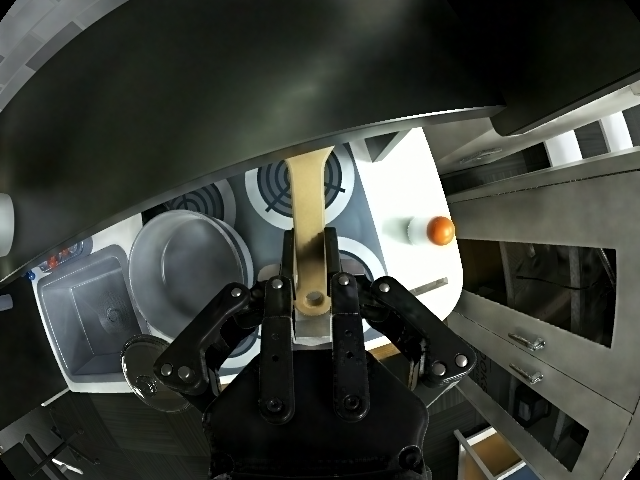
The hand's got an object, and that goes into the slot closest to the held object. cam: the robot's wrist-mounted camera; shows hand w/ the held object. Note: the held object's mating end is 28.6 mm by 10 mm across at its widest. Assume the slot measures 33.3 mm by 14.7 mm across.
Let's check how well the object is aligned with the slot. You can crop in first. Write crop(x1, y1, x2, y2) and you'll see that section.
crop(180, 140, 400, 360)
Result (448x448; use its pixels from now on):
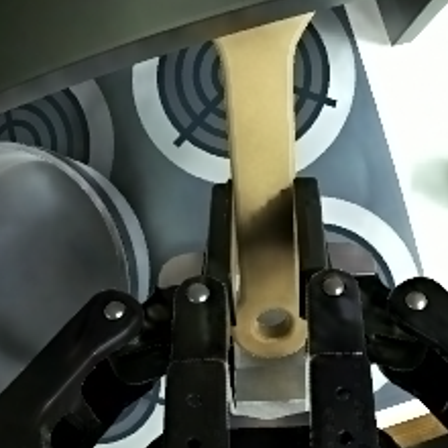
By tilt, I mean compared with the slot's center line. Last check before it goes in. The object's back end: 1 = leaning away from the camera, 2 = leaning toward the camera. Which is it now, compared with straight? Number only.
1
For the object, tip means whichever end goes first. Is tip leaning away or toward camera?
toward
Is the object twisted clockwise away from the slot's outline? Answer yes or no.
No
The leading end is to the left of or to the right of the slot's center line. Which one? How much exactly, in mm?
1.7 mm left
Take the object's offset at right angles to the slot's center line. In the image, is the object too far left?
Yes
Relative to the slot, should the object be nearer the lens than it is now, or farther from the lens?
Farther
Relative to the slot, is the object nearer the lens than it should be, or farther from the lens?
Nearer
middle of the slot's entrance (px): (278, 351)
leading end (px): (273, 351)
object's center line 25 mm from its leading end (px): (269, 290)
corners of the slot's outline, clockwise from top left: (232, 338), (323, 334), (327, 363), (230, 368)
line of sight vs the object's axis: 52°
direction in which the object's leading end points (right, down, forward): [0.04, 0.92, 0.38]
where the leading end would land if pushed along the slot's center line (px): (273, 356)
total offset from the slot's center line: 3.1 mm
